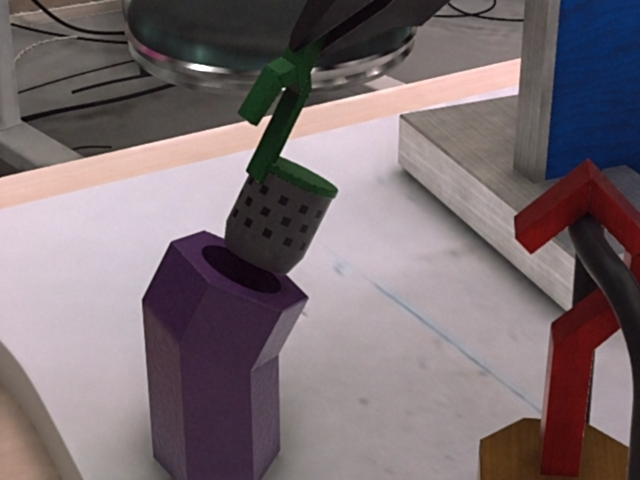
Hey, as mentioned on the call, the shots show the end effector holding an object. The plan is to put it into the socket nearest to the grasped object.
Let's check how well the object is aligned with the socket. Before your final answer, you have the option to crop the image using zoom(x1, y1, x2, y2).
zoom(160, 0, 500, 340)
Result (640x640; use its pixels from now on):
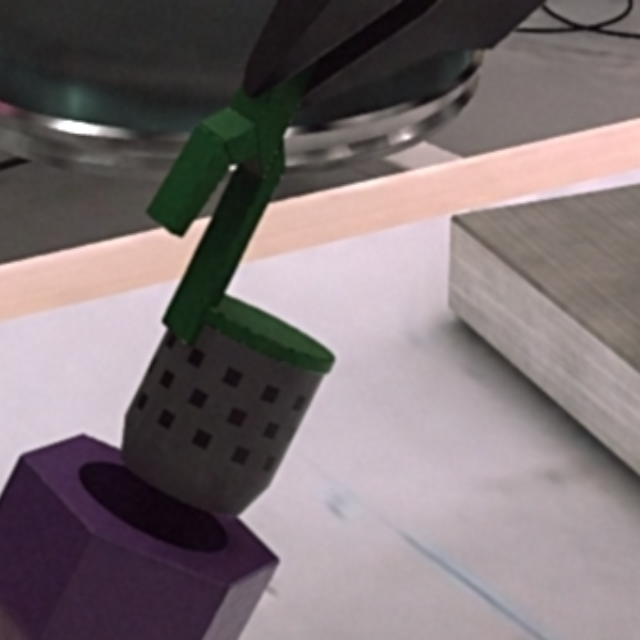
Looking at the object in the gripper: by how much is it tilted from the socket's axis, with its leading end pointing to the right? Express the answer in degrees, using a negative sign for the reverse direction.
1
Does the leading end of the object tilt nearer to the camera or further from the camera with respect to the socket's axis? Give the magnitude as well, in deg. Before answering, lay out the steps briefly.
If it were straight, the object would be seen about 71° from end-on
It's seen about 78° from end-on
Its rear end leans 78 - 71 = 7° further from the camera, so its leading end points nearer to the camera
Final answer: 7 degrees nearer
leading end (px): (180, 485)
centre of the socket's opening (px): (153, 506)
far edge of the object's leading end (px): (186, 472)
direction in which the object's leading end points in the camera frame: [-0.44, 0.88, 0.17]
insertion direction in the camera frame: [-0.45, 0.84, 0.29]
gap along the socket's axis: 4.8 mm
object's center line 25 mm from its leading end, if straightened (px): (255, 342)
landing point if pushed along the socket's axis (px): (166, 512)
